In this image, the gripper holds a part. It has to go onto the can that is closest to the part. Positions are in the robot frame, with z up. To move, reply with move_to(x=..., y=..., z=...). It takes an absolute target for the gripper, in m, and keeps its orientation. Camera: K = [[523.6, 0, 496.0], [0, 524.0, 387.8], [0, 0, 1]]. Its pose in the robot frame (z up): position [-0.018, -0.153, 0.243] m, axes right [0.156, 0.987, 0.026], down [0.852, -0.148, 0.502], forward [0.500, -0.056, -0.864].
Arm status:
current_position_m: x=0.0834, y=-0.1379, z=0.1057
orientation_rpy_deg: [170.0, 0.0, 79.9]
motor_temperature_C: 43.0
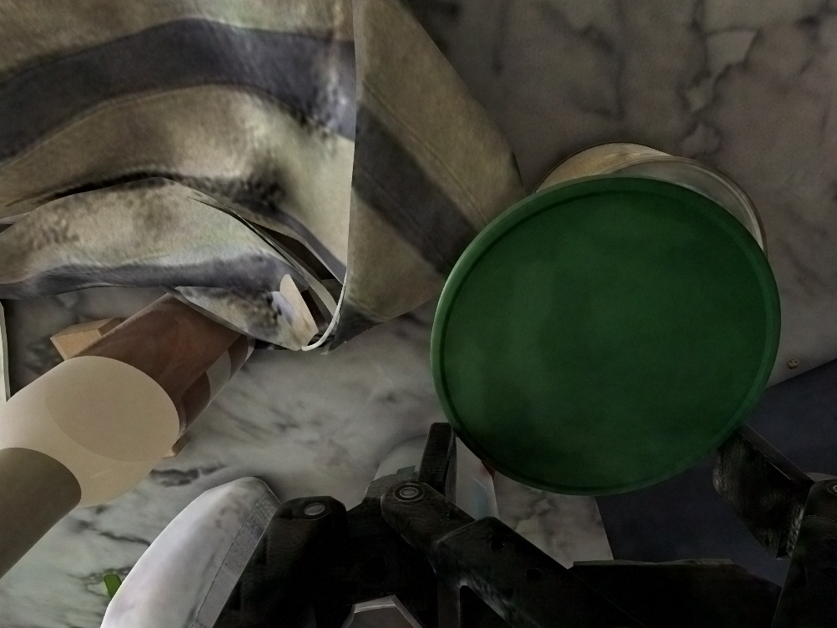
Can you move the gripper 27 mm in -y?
move_to(x=0.0834, y=-0.1649, z=0.1057)

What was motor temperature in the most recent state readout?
43.0 C
